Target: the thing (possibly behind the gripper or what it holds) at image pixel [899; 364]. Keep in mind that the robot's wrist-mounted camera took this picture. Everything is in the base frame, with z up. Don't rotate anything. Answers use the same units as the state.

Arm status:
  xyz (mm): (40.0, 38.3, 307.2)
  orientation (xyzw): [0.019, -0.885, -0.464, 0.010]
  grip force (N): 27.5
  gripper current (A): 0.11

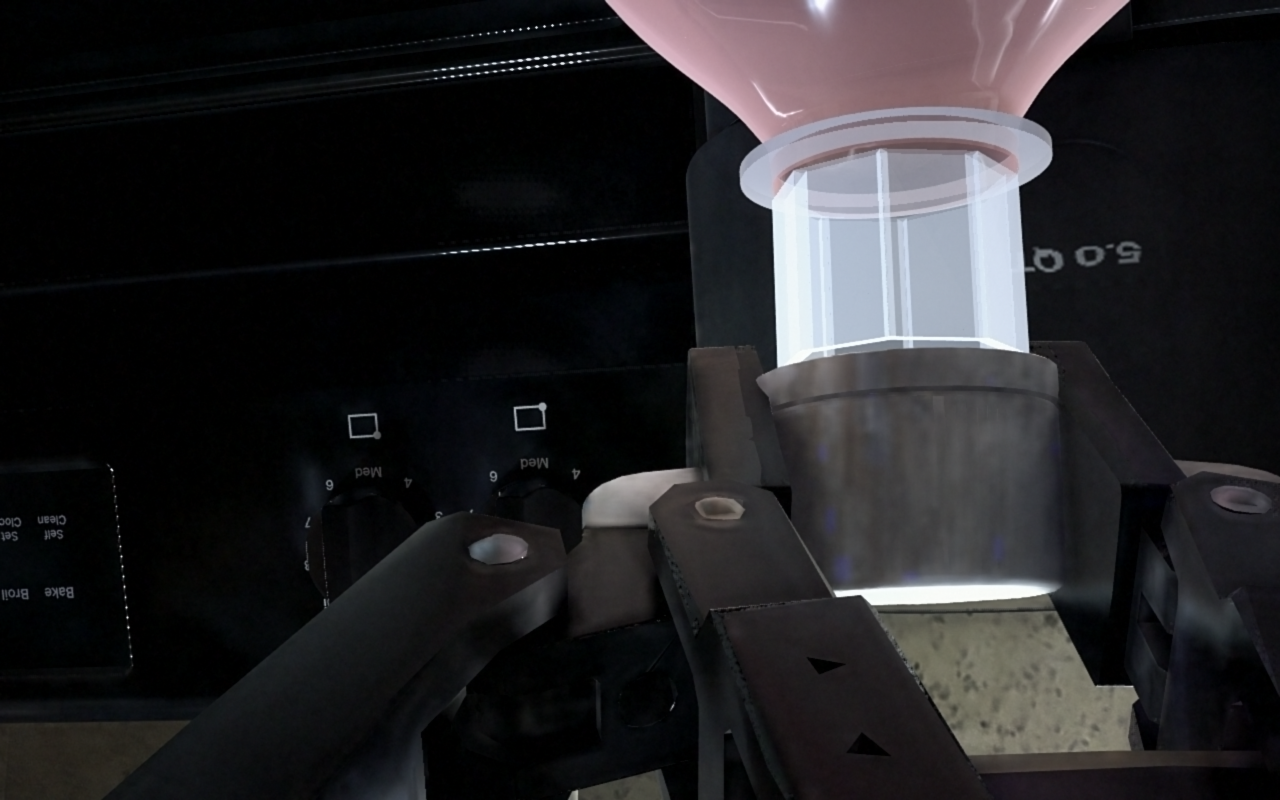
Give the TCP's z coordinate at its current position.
307.2
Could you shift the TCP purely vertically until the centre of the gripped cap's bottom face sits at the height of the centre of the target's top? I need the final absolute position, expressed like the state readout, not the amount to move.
(40.0, 38.3, 305.6)
